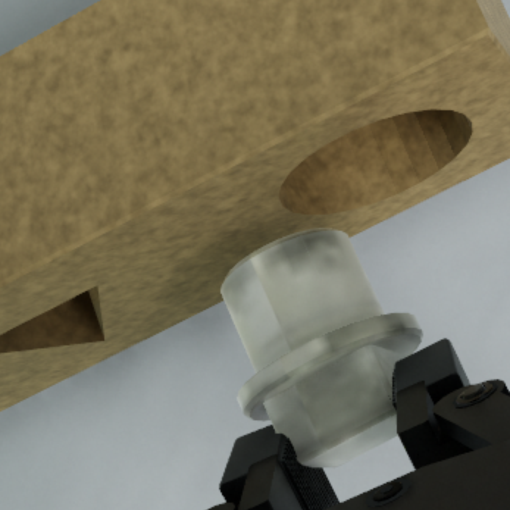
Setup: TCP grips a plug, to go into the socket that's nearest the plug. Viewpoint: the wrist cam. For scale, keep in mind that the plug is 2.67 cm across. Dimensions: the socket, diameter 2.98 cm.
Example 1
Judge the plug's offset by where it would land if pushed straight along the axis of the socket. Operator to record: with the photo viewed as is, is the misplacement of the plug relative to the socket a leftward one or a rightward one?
Leftward
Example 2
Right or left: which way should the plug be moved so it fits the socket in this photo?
right
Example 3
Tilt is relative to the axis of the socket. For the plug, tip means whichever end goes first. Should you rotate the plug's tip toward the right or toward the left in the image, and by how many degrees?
Toward the right, 3°
